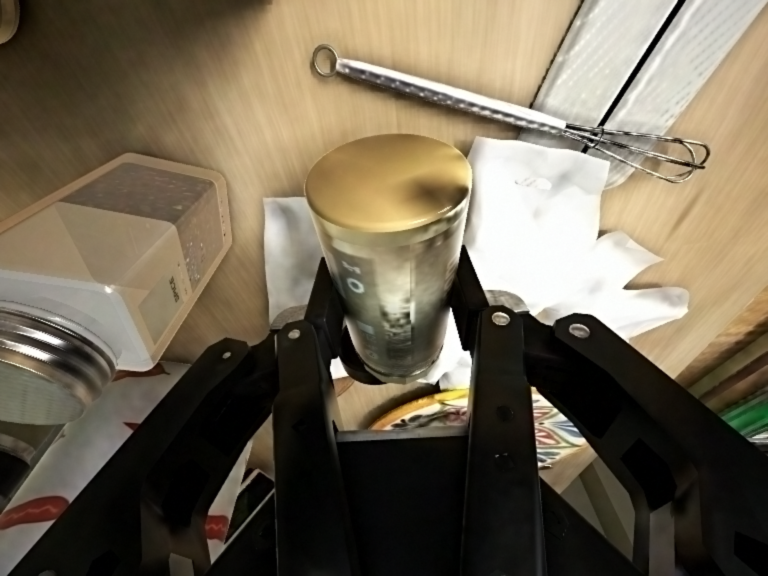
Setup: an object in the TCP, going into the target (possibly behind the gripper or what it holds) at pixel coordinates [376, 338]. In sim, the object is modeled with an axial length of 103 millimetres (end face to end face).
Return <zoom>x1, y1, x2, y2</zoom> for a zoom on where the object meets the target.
<zoom>230, 100, 630, 500</zoom>
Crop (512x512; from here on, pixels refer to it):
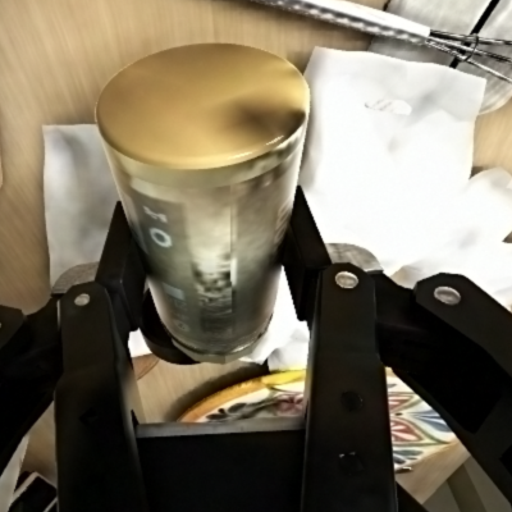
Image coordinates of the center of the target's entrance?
(187, 304)
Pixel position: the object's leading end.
(216, 313)
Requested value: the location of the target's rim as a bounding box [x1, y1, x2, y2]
[141, 271, 235, 344]
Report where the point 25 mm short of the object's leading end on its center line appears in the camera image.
(214, 282)
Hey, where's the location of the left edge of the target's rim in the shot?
(140, 315)
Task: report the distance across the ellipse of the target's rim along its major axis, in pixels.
96
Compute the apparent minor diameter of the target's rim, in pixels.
71
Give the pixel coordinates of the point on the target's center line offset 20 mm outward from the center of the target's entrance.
(180, 275)
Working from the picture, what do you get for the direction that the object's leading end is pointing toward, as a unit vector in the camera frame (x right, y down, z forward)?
[0.08, 0.62, 0.78]
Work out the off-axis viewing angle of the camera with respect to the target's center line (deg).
43
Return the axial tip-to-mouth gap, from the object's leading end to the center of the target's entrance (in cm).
1.1
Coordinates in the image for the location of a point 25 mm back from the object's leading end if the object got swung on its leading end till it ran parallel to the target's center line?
(209, 271)
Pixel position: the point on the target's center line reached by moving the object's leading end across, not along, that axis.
(184, 289)
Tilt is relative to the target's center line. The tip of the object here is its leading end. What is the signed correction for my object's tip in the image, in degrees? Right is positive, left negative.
2°
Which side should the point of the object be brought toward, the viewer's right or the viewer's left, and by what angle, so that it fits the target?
The viewer's right, 2°
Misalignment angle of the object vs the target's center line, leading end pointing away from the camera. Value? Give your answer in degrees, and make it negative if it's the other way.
13
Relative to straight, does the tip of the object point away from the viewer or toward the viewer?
away
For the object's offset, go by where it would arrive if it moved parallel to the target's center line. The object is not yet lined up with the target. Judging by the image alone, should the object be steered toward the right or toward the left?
Toward the left
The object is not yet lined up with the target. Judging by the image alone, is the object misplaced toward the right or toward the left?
Toward the right
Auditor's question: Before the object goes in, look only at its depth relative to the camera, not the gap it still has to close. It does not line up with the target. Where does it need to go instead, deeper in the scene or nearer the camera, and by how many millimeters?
Deeper in the scene, 19 mm
